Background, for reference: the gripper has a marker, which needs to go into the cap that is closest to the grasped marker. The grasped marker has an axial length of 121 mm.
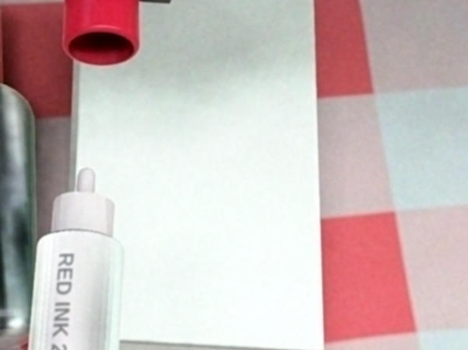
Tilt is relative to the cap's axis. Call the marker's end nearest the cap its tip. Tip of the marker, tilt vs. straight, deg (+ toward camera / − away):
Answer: -4°
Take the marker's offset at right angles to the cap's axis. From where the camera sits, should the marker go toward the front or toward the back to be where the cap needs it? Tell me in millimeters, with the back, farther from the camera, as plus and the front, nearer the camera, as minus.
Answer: +3 mm
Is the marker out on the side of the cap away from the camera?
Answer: No
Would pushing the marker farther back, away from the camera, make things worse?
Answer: No
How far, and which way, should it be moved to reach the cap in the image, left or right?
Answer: 2 mm right
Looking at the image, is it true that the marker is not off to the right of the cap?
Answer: Yes
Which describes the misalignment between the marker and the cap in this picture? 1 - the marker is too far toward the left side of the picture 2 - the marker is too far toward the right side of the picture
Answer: 1
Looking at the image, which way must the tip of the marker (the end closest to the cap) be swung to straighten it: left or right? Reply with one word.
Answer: left
